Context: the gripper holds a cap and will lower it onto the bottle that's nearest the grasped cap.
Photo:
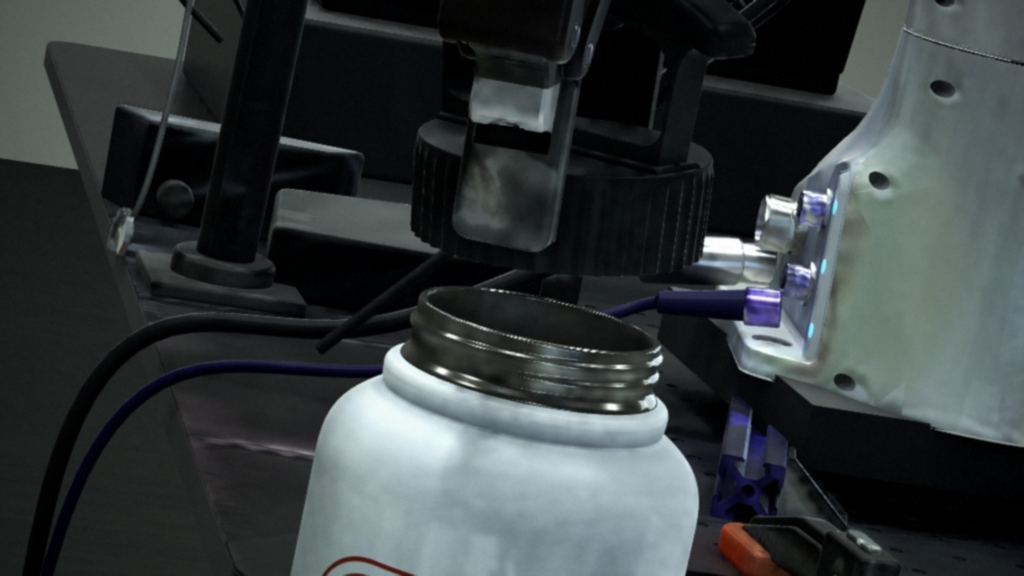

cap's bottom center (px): (556, 240)
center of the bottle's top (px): (541, 318)
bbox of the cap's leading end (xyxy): [410, 206, 702, 278]
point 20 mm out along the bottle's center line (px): (559, 234)
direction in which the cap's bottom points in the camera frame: [-0.09, 0.97, 0.24]
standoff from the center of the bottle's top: 17.8 mm
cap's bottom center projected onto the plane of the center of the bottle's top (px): (540, 314)

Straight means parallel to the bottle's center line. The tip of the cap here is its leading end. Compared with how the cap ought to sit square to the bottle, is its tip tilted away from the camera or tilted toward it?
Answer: Away from the camera

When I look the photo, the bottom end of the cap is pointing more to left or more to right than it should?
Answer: right

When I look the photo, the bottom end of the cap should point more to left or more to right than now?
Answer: left

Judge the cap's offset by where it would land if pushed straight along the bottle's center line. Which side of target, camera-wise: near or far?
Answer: Far.

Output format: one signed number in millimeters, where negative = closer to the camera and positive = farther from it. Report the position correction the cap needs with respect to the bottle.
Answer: -4.5
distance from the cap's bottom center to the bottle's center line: 4.5 mm
